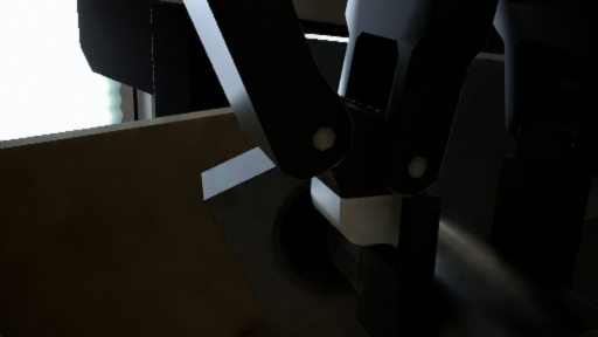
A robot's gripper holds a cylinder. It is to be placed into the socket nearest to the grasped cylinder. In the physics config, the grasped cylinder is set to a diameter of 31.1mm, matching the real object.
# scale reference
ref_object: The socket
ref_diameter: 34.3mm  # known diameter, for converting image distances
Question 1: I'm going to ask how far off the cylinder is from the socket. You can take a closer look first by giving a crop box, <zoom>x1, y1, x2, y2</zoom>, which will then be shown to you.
<zoom>240, 7, 570, 337</zoom>
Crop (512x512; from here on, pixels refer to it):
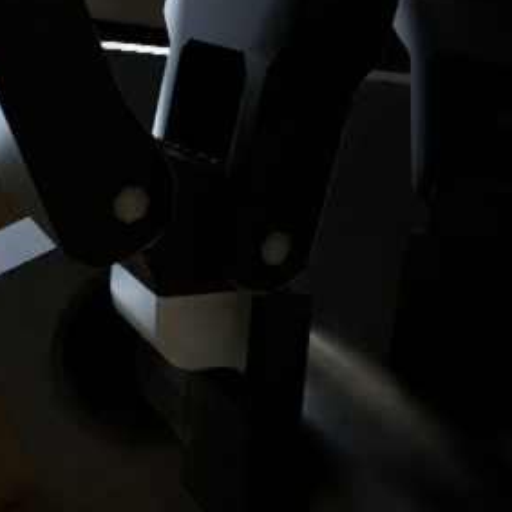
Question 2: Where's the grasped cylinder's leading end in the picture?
(214,346)
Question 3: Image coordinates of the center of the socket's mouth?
(152,352)
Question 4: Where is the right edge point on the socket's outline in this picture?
(239,346)
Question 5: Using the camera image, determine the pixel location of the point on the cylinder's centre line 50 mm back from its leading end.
(379,490)
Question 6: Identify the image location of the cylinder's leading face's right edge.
(289,335)
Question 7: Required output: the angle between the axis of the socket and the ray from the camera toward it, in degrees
27°
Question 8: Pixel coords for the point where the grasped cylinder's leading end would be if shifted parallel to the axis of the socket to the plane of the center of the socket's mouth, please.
(202,331)
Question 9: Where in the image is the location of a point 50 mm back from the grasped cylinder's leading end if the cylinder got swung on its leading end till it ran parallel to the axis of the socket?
(328,491)
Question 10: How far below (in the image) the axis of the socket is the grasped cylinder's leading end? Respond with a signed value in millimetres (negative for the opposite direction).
-4
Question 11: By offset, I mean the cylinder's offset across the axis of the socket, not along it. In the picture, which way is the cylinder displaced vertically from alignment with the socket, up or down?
Up
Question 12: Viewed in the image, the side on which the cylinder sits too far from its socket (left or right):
Right
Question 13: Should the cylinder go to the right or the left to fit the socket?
It should go to the left.
